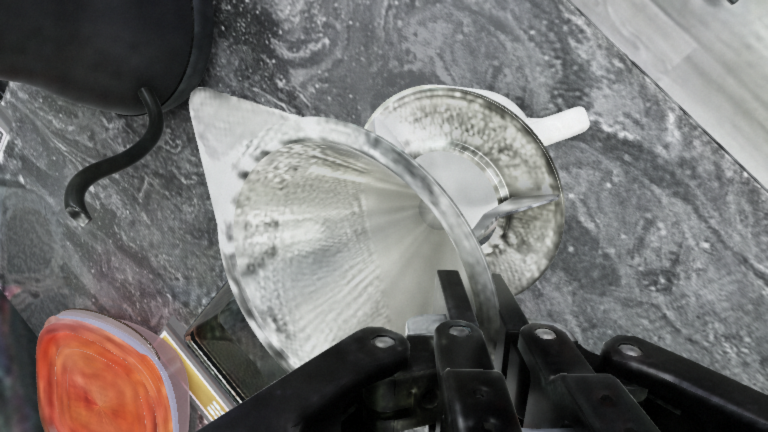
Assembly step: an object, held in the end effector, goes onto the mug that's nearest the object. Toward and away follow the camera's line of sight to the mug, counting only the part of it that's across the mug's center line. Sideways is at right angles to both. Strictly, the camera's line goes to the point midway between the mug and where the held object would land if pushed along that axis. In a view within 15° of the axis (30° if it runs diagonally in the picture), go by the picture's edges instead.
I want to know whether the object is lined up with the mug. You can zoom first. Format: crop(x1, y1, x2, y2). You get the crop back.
crop(280, 20, 660, 400)
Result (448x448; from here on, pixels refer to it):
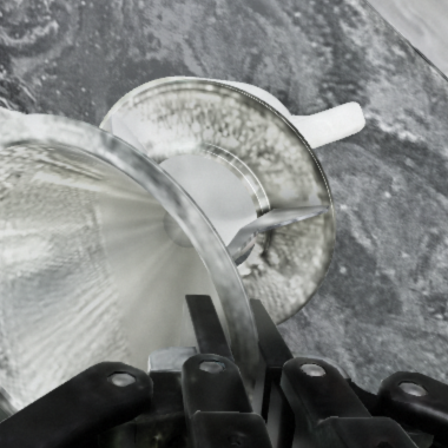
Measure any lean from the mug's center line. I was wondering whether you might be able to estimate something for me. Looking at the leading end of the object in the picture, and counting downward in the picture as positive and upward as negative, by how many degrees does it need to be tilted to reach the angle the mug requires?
+3°
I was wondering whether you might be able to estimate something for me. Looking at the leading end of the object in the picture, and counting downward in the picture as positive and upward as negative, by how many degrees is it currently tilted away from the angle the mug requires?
-3°
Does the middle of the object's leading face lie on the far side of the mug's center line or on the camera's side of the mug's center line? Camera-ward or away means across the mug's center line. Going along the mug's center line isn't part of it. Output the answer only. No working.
camera's side
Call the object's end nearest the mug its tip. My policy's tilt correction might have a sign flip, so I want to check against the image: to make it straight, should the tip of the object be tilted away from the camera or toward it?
The tip should be tilted away from the camera.
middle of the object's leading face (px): [198, 214]
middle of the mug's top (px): [176, 179]
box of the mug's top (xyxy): [88, 78, 276, 273]
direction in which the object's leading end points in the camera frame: [0.52, -0.35, 0.78]
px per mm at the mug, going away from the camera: 2.3
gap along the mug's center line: 16.3 mm
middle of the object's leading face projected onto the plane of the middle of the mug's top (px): [211, 206]
